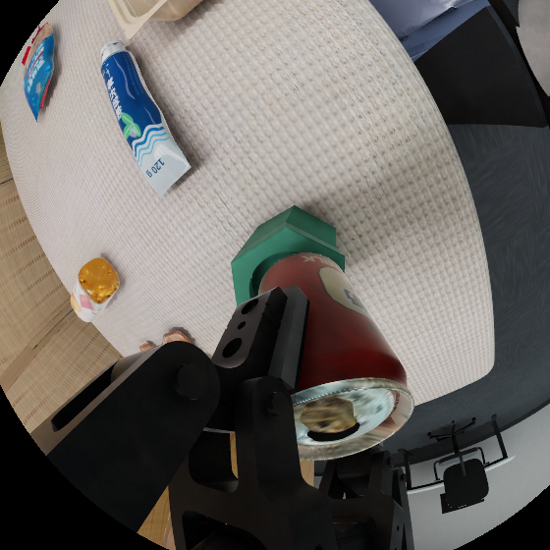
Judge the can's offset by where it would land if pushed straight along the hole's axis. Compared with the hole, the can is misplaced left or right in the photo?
Right
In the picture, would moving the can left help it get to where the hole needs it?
Yes
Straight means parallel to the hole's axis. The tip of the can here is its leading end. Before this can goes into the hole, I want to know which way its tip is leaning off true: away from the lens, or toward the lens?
Toward the lens
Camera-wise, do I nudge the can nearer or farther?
farther
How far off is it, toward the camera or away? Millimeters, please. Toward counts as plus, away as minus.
+4.9 mm
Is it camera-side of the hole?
Yes.
